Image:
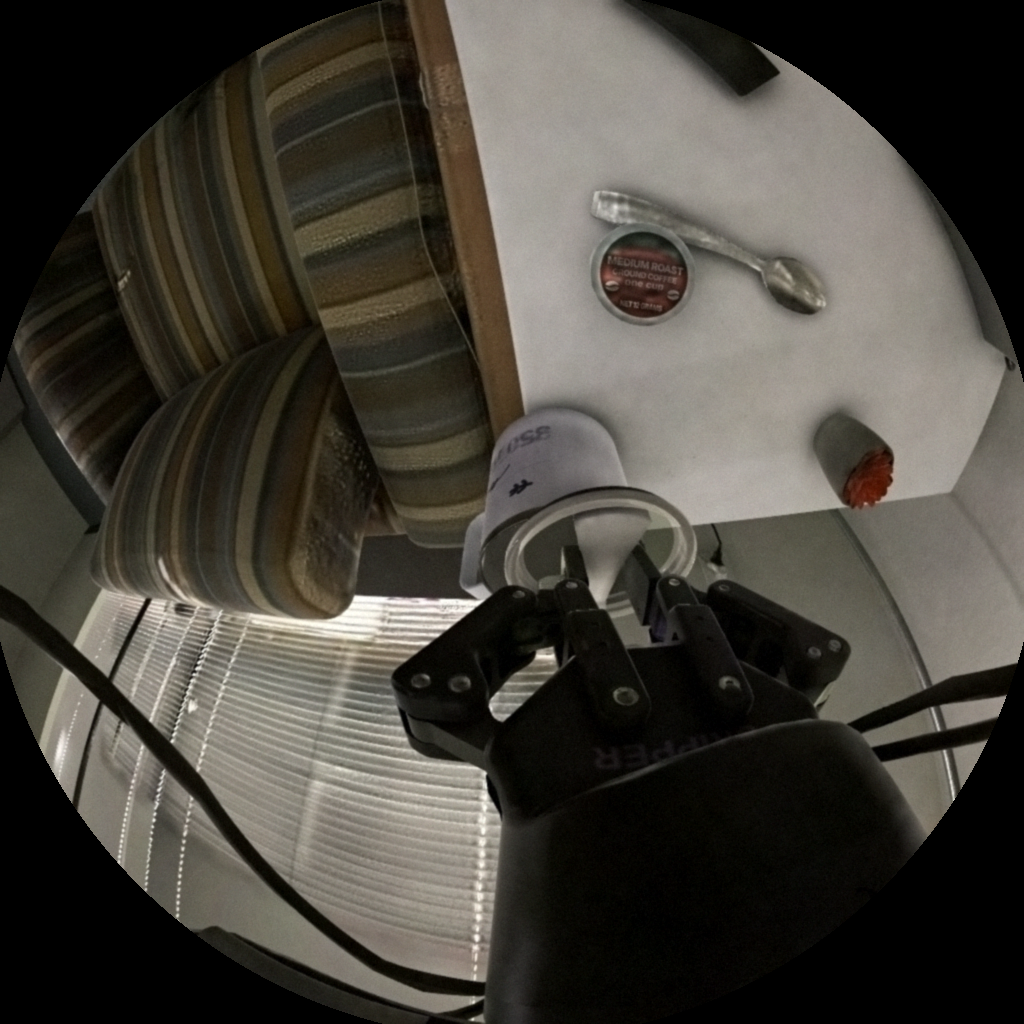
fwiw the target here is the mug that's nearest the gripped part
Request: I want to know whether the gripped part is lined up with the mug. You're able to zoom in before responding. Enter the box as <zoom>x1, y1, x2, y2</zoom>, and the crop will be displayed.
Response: <zoom>370, 260, 790, 680</zoom>
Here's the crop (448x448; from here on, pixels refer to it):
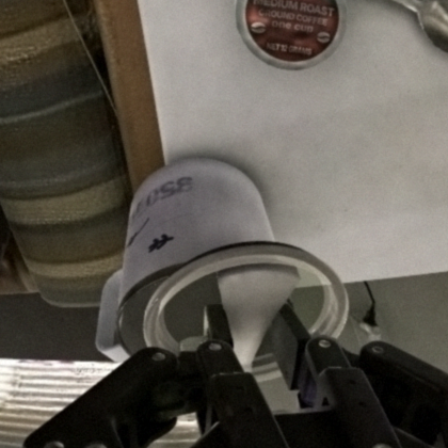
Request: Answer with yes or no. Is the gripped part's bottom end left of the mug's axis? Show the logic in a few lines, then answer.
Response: Leading end at (245, 313), mug at (206, 334)
Gap along the axis ≈ 2.6 mm
Pushed straight in, it lands at (244, 308)
Its miss has a component of 40.7 px right
Scale that way ≈ 2.13 px/mm
Offset = 40.7 / 2.13 = 19.1 mm
Answer: no
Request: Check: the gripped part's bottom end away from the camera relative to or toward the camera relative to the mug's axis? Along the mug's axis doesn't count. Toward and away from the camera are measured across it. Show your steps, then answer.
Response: Leading end at (245, 313), mug at (206, 334)
Gap along the axis ≈ 2.6 mm
Pushed straight in, it lands at (244, 308)
Its miss has a component of 20.7 px toward the camera
Scale that way ≈ 1.29 px/mm
Offset = 20.7 / 1.29 = 16.0 mm
Answer: toward
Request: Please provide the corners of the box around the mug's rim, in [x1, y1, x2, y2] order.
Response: [118, 271, 292, 377]
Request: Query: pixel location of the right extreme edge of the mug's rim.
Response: (293, 323)
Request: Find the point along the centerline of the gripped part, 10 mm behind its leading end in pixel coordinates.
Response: (248, 331)
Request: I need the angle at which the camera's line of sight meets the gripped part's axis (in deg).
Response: 51
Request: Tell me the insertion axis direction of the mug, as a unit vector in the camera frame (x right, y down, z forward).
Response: [0.04, -0.70, 0.71]
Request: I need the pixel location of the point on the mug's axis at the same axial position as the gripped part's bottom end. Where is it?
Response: (206, 338)
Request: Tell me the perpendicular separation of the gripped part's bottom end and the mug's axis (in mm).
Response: 24.9
